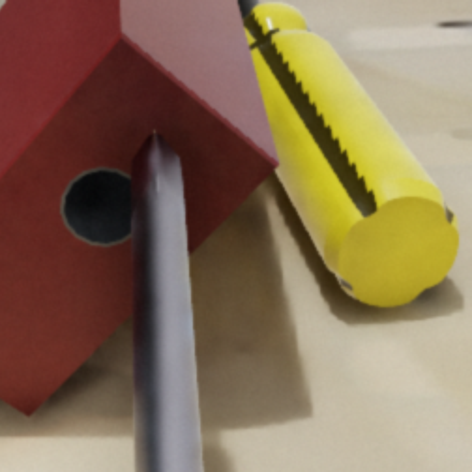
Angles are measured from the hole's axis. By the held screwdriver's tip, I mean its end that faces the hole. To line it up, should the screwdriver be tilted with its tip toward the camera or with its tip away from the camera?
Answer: Tilt it 4° with its tip away from the camera.

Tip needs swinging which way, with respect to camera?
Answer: Away from the camera.

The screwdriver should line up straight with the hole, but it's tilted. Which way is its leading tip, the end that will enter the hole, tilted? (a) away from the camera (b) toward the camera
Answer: b

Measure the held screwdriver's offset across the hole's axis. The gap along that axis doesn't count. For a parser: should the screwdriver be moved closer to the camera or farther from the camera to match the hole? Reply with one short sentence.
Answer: It should be moved farther from the camera.

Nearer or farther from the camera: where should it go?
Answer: farther

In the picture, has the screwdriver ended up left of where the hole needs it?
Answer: No

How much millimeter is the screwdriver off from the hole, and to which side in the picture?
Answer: 5.2 mm to the right

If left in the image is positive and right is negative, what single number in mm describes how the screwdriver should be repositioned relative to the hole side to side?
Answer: +5.2 mm
